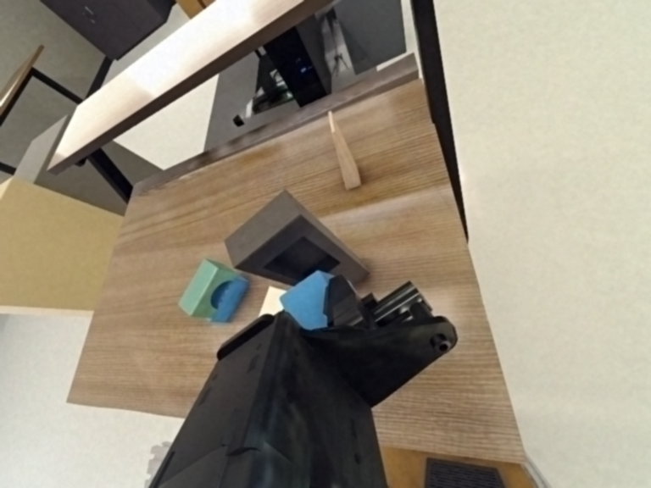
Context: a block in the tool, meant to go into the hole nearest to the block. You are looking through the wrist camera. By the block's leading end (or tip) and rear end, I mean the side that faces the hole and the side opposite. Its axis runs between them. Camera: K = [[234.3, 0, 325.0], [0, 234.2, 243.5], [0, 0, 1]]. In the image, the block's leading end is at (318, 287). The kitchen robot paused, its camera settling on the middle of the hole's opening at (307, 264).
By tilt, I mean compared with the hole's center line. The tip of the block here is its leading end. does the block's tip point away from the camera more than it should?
no
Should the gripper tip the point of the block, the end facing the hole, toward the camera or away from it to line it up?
Away from it
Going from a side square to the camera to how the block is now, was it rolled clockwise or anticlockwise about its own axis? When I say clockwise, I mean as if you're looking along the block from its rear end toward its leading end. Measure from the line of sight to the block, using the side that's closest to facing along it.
Anticlockwise
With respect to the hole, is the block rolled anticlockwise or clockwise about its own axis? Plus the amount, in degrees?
0°
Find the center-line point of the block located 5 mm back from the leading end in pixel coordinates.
(322, 293)
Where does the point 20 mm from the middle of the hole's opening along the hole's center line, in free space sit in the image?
(320, 287)
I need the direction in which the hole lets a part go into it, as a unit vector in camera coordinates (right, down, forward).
[-0.47, -0.73, 0.49]
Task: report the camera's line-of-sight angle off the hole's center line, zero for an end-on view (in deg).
62
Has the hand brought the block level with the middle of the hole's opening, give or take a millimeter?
No
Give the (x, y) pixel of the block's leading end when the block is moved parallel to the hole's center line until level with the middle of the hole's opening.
(306, 265)
